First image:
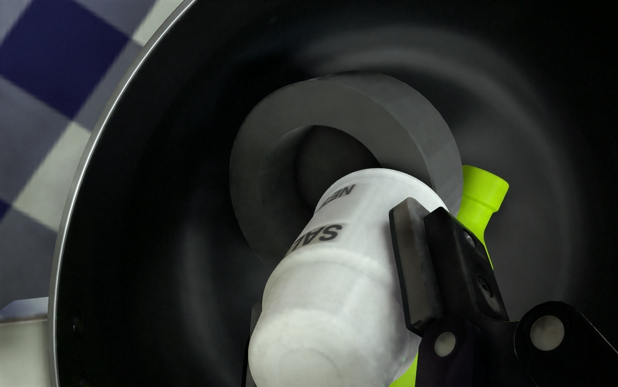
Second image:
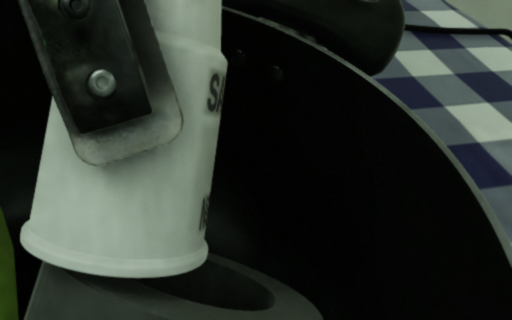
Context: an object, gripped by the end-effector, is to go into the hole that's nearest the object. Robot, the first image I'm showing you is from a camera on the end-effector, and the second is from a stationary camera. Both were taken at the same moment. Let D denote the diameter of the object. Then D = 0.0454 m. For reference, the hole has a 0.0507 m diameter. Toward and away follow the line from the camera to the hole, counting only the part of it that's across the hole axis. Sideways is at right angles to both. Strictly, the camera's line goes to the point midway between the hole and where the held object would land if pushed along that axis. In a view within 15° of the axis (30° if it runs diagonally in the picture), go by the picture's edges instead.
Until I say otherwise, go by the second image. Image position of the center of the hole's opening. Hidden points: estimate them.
(191, 274)
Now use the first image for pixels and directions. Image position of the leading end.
(382, 236)
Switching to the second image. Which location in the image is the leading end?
(118, 243)
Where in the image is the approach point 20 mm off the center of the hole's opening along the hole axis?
(212, 207)
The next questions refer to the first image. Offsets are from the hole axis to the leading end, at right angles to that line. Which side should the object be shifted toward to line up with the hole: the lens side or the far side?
the far side
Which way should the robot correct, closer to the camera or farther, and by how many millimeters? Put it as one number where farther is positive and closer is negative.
+13.0 mm
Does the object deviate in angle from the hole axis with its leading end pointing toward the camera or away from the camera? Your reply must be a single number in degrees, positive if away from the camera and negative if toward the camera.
6
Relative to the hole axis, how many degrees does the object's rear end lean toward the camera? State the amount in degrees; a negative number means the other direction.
6
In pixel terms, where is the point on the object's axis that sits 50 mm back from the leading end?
(337, 323)
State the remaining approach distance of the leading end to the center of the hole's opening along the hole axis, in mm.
5.7 mm
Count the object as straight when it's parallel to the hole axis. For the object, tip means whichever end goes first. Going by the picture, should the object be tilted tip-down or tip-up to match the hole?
tip-down
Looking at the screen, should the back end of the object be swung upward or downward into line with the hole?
upward
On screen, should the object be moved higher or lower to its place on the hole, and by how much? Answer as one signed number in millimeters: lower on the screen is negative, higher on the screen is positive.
+21.6 mm
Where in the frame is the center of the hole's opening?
(322, 199)
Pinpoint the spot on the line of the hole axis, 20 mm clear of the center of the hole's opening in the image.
(292, 218)
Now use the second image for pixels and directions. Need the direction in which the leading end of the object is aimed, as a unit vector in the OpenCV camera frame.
[-0.18, 0.98, 0.10]
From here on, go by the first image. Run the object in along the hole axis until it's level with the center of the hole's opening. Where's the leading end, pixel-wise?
(388, 230)
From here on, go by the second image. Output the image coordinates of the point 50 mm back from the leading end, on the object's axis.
(149, 46)
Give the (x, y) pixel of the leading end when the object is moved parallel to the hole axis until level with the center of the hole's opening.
(111, 265)
